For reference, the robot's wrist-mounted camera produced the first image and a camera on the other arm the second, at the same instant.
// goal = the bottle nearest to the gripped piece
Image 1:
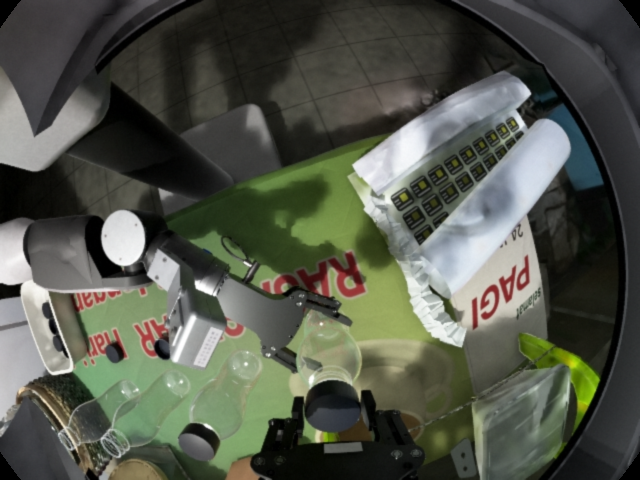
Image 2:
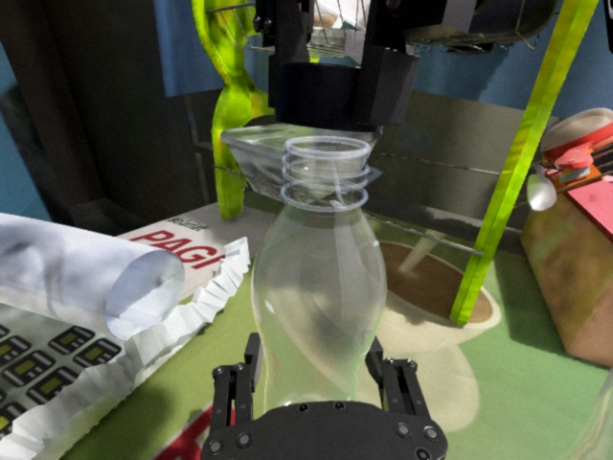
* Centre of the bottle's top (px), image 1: (331, 396)
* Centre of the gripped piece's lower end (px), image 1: (332, 400)
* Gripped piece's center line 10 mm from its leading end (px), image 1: (332, 408)
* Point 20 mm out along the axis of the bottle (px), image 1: (333, 410)
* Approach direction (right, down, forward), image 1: [-0.01, 0.02, 1.00]
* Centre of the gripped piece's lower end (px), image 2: (327, 124)
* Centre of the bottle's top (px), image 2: (326, 142)
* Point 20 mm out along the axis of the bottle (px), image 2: (329, 84)
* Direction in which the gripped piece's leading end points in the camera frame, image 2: [-0.09, 0.90, 0.42]
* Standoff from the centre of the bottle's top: 6.6 mm
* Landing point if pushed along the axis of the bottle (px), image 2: (326, 142)
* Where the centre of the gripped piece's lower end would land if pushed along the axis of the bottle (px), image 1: (331, 395)
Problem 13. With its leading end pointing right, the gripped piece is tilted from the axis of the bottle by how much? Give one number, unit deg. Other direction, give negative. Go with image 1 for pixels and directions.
0.5
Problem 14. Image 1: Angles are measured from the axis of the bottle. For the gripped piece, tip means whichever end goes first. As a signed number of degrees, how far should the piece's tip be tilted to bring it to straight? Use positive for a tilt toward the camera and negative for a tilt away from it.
-4.8°
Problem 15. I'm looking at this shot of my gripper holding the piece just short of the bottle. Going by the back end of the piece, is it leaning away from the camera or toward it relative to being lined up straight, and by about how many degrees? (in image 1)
Away from the camera, 4.8°
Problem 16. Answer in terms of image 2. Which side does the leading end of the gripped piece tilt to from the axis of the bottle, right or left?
Left
